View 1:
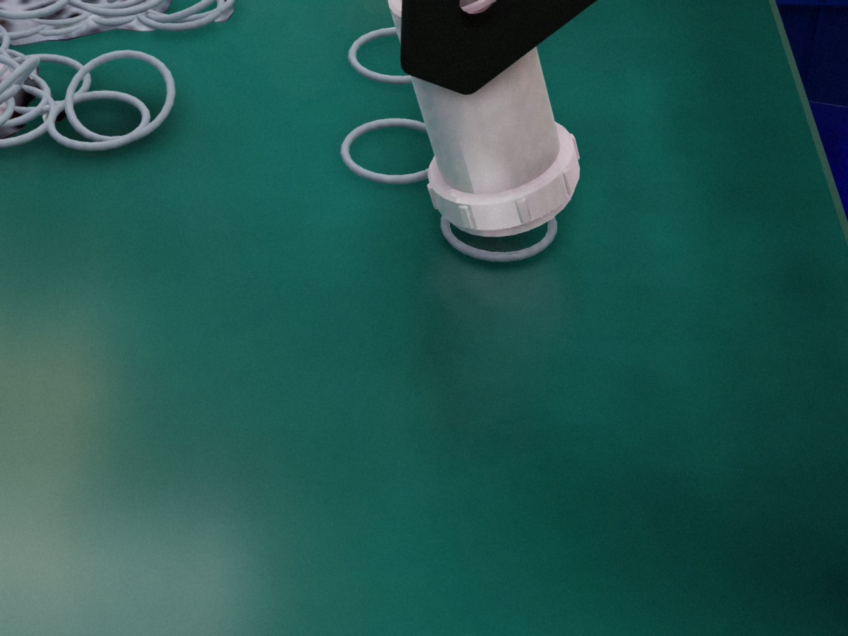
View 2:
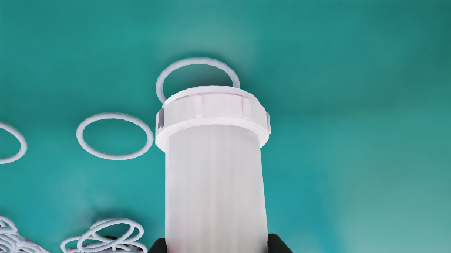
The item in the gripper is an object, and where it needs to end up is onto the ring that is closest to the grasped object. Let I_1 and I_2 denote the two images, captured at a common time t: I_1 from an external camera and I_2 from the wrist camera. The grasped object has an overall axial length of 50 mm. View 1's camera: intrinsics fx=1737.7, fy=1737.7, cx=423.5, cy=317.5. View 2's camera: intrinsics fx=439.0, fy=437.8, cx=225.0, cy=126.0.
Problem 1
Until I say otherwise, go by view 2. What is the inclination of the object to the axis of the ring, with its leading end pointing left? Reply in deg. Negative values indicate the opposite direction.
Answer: -0.7
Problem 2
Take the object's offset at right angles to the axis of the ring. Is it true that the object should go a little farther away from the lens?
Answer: Yes
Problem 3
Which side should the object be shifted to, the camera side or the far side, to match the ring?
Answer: The far side, 1.9 mm.
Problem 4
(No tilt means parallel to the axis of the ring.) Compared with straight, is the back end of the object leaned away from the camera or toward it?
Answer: Away from the camera
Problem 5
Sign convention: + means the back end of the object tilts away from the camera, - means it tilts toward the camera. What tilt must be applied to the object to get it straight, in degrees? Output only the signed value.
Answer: -15.1
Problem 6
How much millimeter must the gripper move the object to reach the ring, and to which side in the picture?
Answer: 3.4 mm to the left
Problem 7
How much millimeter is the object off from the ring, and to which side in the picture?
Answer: 3.4 mm to the right
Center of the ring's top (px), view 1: [498, 220]
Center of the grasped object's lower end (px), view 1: [511, 198]
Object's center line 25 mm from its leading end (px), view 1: [482, 95]
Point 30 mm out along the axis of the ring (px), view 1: [504, 97]
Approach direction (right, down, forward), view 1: [-0.01, 0.77, 0.63]
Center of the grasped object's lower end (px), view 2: [211, 107]
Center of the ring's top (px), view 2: [198, 91]
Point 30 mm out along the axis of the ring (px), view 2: [201, 180]
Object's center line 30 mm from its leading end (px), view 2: [215, 216]
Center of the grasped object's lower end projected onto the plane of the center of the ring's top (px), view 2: [209, 85]
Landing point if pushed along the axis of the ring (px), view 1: [509, 230]
